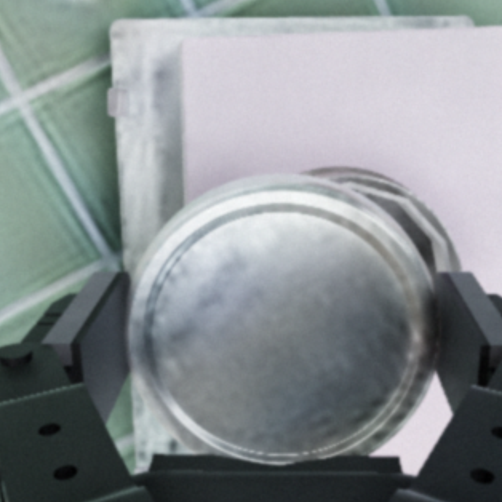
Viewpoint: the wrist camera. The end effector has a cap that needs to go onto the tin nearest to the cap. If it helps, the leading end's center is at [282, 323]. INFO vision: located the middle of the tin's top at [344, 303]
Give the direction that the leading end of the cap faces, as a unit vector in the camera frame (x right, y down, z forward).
[0.02, -0.23, 0.97]

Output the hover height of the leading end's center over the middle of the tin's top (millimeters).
15 mm

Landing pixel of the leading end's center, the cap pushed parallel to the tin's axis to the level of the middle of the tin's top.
[268, 303]

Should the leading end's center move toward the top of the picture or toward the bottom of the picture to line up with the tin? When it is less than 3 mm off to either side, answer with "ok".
ok

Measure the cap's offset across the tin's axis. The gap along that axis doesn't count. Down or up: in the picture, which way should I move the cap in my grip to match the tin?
down

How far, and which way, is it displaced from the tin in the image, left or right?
19 mm left

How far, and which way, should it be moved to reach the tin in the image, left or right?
19 mm right

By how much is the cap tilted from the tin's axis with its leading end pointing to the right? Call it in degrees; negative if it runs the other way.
+13

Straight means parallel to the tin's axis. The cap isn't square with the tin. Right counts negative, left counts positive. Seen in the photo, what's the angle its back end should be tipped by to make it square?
-13°

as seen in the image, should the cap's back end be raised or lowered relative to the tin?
it should be raised.

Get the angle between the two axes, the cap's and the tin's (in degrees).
14 degrees
